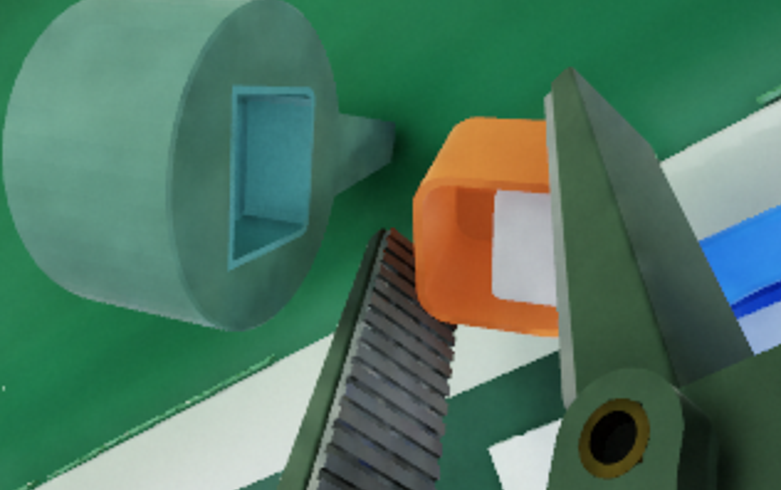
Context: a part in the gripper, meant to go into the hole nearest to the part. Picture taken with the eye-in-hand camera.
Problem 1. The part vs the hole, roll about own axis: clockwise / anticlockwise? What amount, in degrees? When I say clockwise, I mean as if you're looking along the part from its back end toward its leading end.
anticlockwise, 18.1 deg
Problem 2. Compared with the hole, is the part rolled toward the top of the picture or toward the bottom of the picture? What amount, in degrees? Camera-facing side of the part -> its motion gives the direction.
down, 18.1 deg
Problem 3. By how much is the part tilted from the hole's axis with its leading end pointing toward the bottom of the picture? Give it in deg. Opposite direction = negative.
+3.0
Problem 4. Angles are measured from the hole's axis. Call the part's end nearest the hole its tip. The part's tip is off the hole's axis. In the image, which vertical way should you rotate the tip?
Up
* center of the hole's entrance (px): (276, 170)
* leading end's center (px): (434, 211)
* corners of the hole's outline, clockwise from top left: (236, 94), (312, 94), (305, 227), (233, 261)
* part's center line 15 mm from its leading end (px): (504, 218)
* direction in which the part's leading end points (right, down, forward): [-0.96, -0.10, 0.27]
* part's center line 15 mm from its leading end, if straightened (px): (503, 221)
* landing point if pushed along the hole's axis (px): (280, 188)
